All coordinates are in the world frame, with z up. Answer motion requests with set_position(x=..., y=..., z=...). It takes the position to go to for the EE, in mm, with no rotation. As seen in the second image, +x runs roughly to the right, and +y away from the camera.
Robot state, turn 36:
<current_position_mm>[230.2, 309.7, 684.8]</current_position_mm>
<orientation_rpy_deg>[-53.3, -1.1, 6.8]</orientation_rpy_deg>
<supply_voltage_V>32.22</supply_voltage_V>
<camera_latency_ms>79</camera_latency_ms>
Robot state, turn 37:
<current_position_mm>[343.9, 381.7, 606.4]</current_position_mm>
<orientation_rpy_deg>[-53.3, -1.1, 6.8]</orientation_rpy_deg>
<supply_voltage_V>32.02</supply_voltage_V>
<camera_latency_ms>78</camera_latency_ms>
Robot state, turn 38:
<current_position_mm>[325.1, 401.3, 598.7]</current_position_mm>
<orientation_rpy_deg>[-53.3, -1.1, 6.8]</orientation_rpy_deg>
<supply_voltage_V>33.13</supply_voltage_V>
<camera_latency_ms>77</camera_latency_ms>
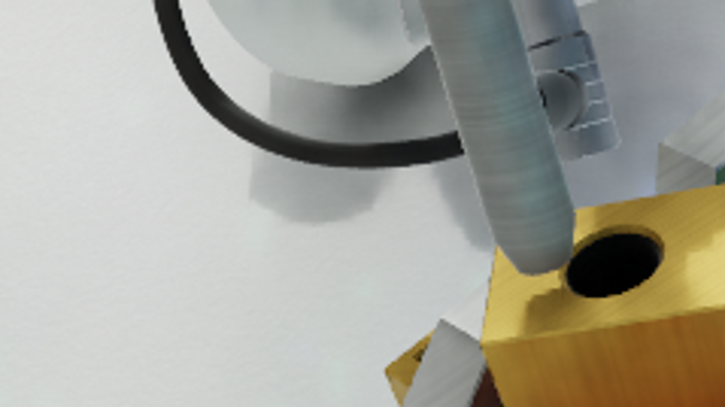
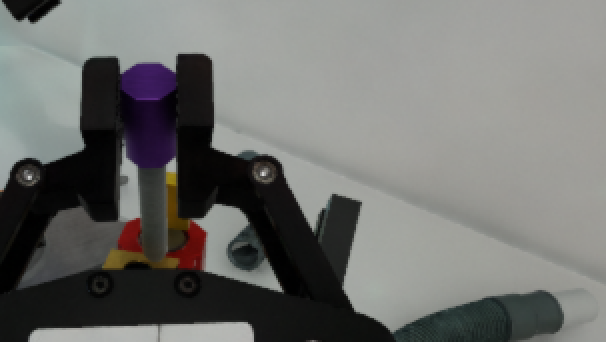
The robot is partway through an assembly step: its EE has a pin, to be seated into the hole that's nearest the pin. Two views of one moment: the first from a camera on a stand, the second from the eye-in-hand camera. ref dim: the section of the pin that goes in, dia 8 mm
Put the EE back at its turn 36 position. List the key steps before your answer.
Now at [325.1, 401.3, 598.7]
Move by [-94.9, -91.6, 86.1]
x: 325.1 - 94.9 = 230.2
y: 401.3 - 91.6 = 309.7
z: 598.7 + 86.1 = 684.8
=> set_position(x=230.2, y=309.7, z=684.8)
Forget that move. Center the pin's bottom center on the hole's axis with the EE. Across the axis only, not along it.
set_position(x=319.8, y=398.1, z=598.7)
